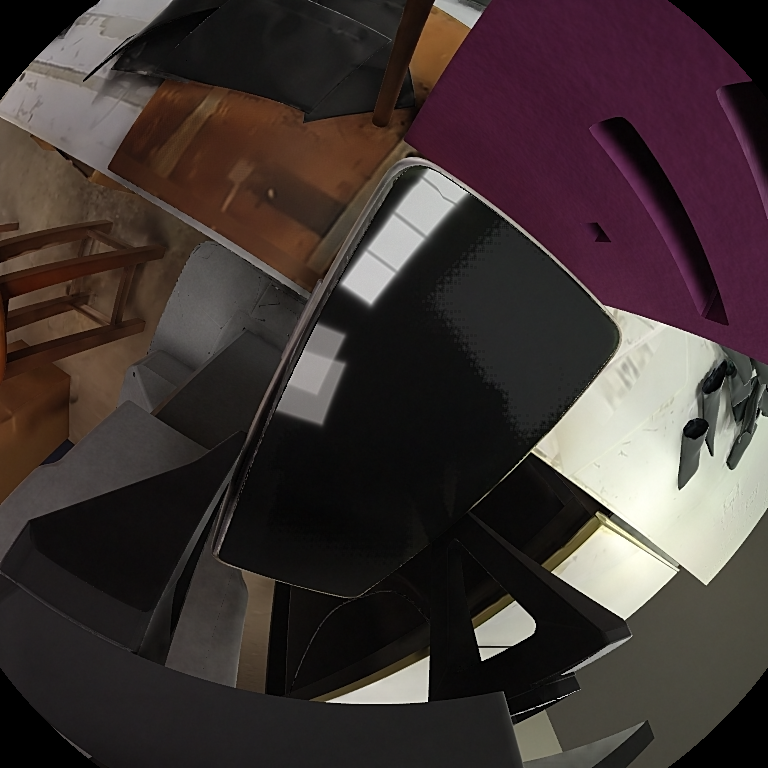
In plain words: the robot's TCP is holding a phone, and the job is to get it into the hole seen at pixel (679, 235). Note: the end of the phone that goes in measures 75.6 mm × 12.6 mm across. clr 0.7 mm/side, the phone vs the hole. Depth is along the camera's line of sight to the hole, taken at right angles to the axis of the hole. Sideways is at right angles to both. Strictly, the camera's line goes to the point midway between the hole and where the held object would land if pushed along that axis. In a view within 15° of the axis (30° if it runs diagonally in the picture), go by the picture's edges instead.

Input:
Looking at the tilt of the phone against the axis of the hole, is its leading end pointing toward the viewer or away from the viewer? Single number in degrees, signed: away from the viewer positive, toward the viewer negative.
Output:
-12
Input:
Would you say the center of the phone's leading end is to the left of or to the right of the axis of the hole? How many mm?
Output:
Left, 29.8 mm
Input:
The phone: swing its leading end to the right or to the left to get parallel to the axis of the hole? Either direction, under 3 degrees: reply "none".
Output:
none
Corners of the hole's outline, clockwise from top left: (585, 127), (623, 113), (730, 327), (699, 316)
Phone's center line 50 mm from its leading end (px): (423, 402)
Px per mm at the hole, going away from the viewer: 1.9
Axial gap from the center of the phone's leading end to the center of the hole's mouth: 34.6 mm
